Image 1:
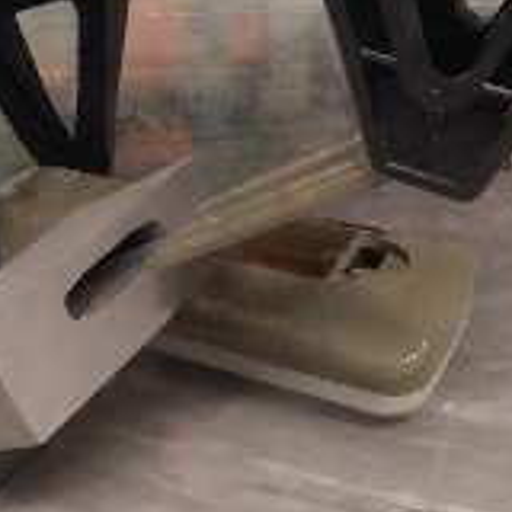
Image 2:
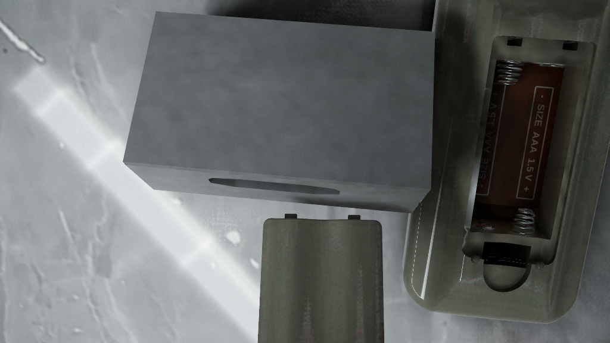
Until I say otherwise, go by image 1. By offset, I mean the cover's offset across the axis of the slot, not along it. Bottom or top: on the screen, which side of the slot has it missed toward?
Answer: top
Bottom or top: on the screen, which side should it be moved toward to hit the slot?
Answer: bottom
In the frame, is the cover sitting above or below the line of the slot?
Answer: Above
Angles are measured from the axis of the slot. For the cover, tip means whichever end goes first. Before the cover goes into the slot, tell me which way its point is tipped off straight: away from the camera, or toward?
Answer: Toward
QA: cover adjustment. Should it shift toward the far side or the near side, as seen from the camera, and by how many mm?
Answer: Near side, 10.6 mm
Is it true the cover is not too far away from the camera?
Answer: No
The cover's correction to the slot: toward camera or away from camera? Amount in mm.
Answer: Toward camera, 10.6 mm.
